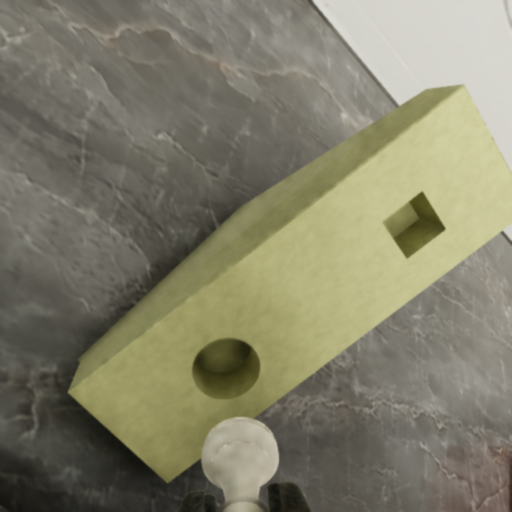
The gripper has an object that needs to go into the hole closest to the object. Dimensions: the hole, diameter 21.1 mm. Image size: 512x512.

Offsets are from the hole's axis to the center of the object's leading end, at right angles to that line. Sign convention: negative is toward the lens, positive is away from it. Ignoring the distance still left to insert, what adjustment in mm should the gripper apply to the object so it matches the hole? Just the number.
-2.0
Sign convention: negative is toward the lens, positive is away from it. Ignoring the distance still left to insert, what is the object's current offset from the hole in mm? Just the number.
2.0
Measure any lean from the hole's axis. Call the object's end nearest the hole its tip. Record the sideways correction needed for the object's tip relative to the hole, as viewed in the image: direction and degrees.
Left, 5°
